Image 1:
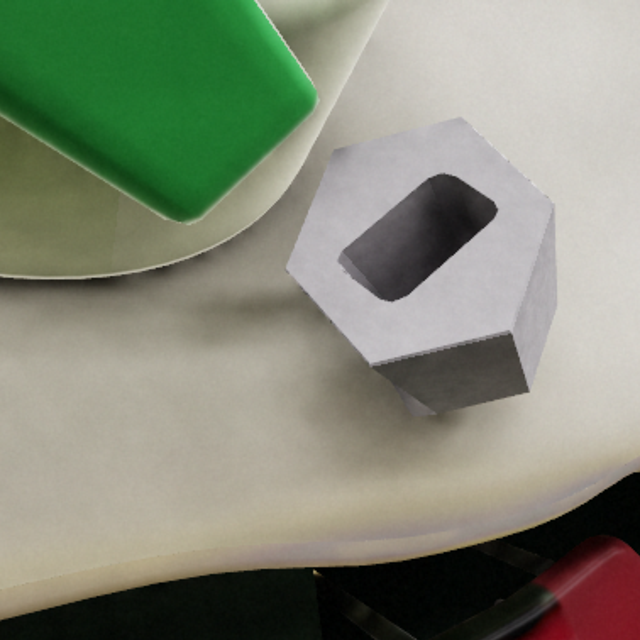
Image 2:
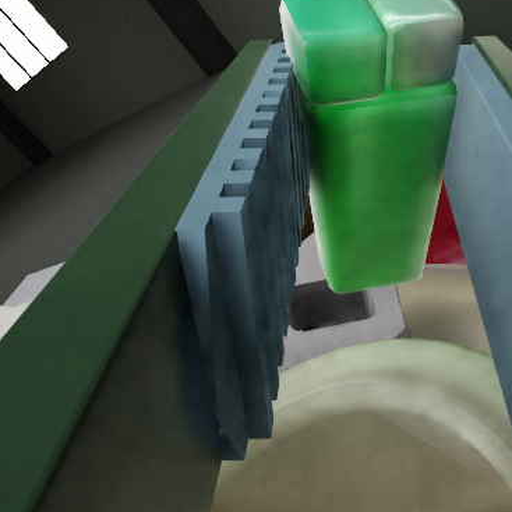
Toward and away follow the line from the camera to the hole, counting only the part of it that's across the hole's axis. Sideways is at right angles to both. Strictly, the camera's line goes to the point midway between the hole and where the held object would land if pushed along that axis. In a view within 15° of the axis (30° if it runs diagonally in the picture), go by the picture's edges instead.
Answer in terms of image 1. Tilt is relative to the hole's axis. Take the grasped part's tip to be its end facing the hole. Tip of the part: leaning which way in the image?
Right
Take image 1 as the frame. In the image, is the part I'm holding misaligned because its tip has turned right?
Yes
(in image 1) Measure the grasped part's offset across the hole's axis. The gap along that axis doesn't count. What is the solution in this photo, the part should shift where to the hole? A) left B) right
B
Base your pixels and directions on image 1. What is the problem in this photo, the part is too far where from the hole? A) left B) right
A
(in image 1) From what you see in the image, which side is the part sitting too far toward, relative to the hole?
The left
